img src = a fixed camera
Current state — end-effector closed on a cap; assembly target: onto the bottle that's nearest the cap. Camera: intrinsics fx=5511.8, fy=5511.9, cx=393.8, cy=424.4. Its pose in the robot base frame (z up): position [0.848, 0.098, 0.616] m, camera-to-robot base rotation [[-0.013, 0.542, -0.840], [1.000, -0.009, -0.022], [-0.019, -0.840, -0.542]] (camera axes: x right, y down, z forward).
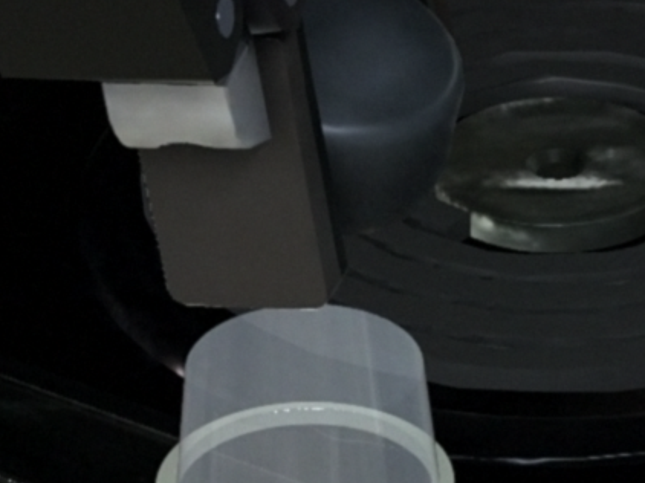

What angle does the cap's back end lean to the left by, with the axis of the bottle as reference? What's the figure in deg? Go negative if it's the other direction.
-16
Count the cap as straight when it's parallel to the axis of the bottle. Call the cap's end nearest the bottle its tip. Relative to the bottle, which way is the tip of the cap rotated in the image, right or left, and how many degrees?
Left, 16 degrees
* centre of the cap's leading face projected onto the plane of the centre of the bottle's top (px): [294, 373]
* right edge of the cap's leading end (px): [440, 165]
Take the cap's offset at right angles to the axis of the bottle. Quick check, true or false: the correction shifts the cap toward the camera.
False
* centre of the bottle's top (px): [304, 362]
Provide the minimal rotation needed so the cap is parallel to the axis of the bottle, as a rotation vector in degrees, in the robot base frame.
[16, -7, 0]
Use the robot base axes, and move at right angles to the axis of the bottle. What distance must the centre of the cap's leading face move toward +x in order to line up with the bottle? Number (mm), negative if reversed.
-3
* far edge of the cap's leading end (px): [288, 43]
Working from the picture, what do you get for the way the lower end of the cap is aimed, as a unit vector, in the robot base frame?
[-0.12, -0.27, -0.96]
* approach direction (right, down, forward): [0.02, 0.84, 0.54]
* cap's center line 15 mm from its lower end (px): [315, 42]
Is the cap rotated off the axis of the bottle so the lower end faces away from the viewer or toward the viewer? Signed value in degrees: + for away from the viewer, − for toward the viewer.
+8
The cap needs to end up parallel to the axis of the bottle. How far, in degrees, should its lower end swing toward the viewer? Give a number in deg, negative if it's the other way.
+8
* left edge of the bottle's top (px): [183, 366]
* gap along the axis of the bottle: 35 mm
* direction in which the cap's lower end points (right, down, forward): [-0.25, 0.74, 0.62]
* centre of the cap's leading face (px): [286, 136]
